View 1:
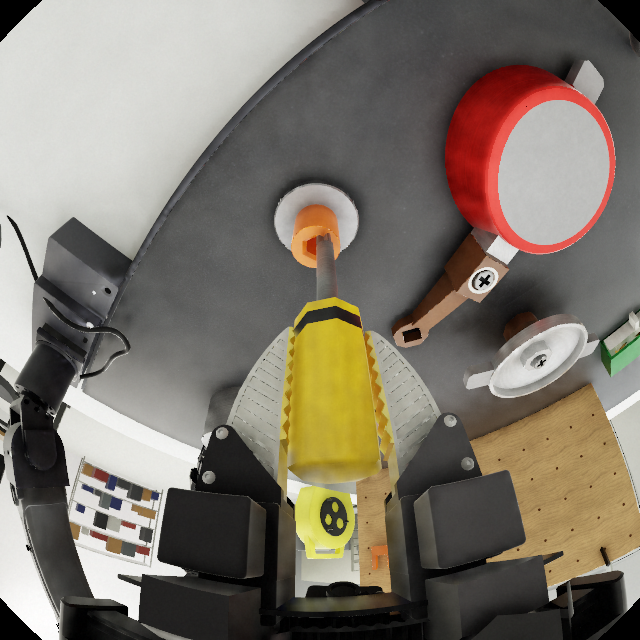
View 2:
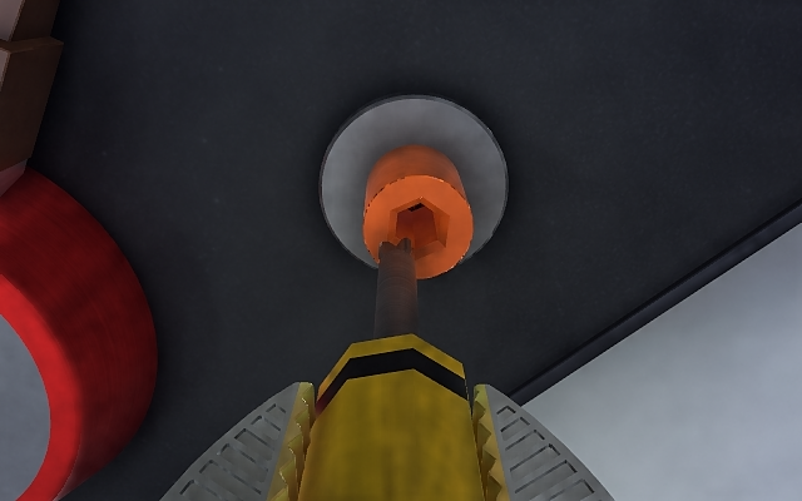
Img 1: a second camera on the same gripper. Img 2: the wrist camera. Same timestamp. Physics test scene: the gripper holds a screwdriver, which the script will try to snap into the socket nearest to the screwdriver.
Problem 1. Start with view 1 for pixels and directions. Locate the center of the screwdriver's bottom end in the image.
(324, 238)
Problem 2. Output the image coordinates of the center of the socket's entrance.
(315, 247)
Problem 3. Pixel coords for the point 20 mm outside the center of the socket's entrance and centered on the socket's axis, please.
(315, 267)
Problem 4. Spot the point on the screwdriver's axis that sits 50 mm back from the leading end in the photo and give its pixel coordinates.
(327, 296)
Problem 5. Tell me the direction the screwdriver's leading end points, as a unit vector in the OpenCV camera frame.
[-0.01, -0.70, 0.71]
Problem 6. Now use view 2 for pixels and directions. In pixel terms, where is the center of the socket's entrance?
(418, 229)
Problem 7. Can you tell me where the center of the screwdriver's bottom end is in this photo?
(397, 251)
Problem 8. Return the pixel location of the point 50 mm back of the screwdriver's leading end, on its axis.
(396, 352)
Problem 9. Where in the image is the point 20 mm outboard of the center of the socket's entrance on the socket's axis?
(421, 260)
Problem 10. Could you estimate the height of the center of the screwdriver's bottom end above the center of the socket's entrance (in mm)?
0.3 mm
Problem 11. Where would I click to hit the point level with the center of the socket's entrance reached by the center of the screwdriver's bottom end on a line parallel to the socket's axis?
(397, 250)
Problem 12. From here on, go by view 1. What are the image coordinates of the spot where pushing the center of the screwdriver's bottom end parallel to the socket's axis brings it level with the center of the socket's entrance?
(324, 238)
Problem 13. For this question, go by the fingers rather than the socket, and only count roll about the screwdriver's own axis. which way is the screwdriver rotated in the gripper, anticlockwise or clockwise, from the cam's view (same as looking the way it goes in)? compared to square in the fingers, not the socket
anticlockwise
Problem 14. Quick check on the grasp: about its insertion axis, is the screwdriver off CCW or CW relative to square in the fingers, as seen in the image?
CCW
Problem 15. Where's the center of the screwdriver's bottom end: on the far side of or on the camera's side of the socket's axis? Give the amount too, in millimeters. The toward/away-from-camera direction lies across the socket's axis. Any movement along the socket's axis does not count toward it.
camera's side, 6.2 mm
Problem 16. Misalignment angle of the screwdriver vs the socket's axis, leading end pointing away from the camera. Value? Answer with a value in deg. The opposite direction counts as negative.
0
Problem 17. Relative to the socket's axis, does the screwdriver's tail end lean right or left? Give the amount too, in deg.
right, 1°
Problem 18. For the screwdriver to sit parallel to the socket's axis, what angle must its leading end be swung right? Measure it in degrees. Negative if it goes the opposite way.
+1
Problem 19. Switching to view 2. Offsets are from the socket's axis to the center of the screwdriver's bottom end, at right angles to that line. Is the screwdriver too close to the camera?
No.
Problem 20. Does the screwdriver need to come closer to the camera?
Yes.
